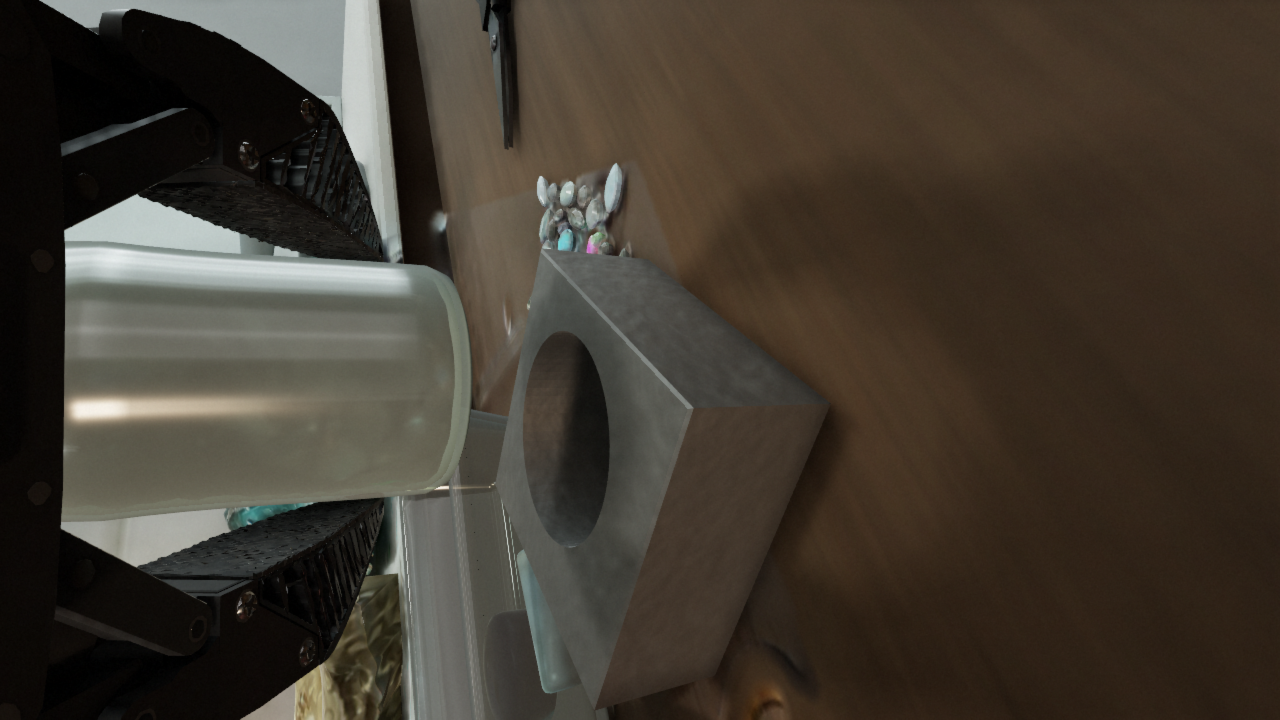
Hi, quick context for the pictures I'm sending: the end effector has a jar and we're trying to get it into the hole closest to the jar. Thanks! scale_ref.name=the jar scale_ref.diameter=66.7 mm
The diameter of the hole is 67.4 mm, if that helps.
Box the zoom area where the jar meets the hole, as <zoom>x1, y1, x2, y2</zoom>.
<zoom>0, 10, 710, 720</zoom>
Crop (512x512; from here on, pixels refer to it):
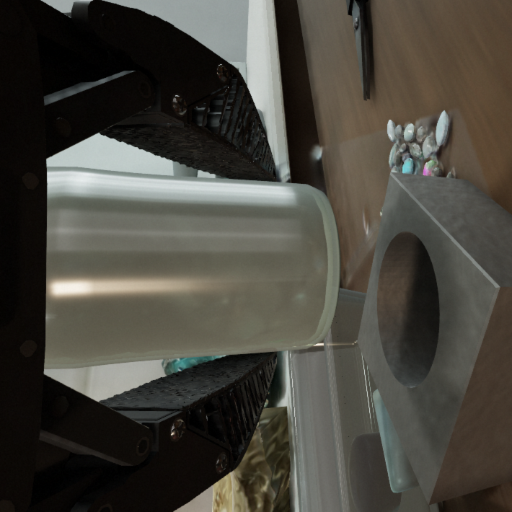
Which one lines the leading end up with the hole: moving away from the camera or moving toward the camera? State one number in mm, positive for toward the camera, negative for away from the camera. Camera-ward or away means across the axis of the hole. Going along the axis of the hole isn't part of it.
7.0
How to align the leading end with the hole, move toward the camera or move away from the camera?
toward
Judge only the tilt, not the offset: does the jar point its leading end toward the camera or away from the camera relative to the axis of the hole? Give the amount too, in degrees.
away, 1.4°
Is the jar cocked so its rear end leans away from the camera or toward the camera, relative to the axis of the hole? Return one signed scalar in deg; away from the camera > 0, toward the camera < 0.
-1.4
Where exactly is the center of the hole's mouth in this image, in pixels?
(403, 308)
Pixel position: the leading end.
(320, 266)
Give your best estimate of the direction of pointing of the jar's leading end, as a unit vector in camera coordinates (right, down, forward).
[0.85, 0.01, 0.53]
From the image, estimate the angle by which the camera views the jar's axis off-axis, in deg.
75.0°
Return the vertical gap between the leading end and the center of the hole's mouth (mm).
34.0 mm
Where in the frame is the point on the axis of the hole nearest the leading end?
(325, 312)
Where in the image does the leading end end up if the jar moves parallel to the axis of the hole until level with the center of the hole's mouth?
(396, 265)
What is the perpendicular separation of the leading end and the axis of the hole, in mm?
20.2 mm
